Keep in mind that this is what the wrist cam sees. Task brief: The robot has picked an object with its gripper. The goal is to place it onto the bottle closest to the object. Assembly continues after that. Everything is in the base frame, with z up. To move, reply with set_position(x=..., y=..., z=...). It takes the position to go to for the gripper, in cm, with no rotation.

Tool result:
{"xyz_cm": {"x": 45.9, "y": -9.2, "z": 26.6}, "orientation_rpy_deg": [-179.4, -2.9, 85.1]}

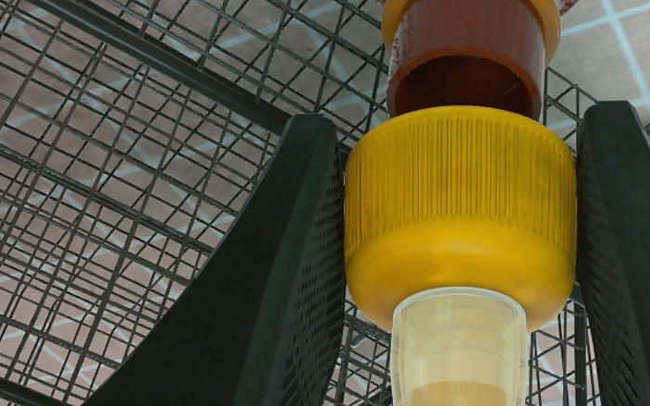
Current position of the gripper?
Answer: {"x": 45.9, "y": -9.2, "z": 26.6}
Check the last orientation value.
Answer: [-179.4, -2.9, 85.1]
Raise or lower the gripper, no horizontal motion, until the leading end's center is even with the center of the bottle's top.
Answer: set_position(x=45.9, y=-9.2, z=25.0)
